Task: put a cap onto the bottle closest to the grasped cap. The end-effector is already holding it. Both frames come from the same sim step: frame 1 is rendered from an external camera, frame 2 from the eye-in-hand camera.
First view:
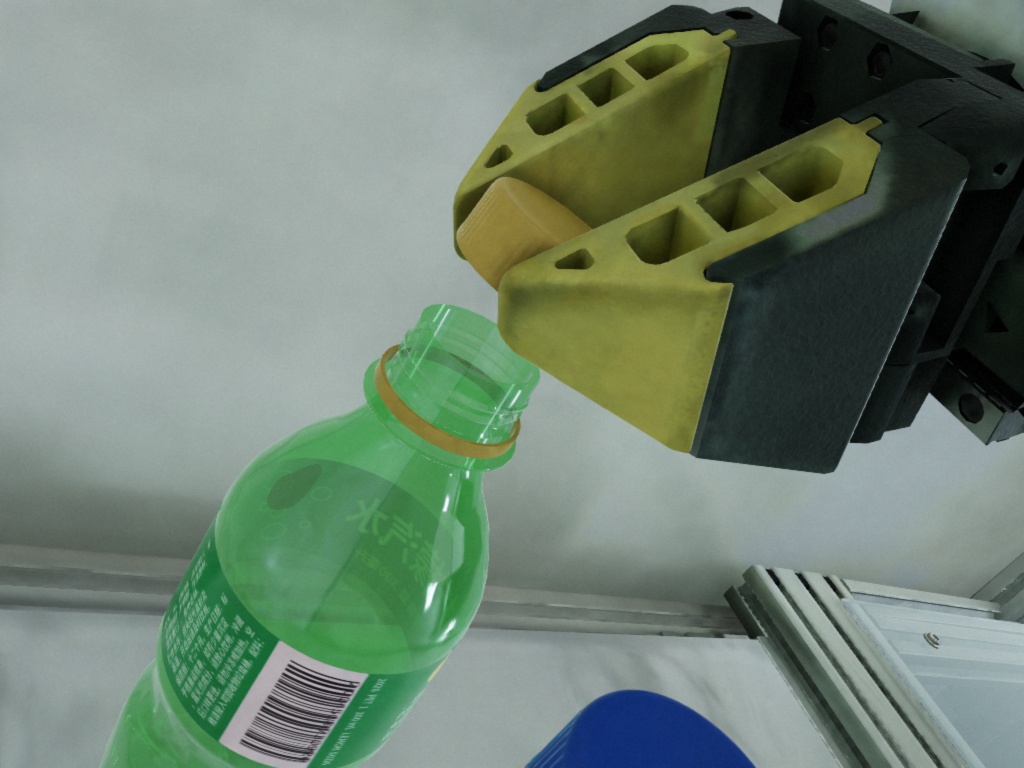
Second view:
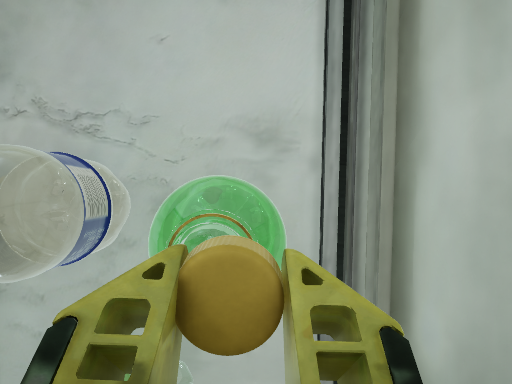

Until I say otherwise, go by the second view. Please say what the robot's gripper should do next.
Tilt the cap's back end 2° to the right and 5° toward the top of the picture, pivoting on its leading end. Move the cap 6.6 mm to the left and 4.9 mm toward the top of the picture. Then guide it straight on.
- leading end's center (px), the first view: (523, 279)
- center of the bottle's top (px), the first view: (482, 345)
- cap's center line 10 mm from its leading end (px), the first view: (555, 237)
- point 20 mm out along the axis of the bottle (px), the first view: (537, 255)
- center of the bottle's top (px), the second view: (209, 264)
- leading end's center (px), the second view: (229, 287)
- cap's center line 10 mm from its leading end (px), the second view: (227, 299)
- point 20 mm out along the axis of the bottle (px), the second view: (204, 275)
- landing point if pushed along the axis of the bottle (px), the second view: (230, 279)
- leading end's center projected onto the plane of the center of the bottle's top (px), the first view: (491, 330)
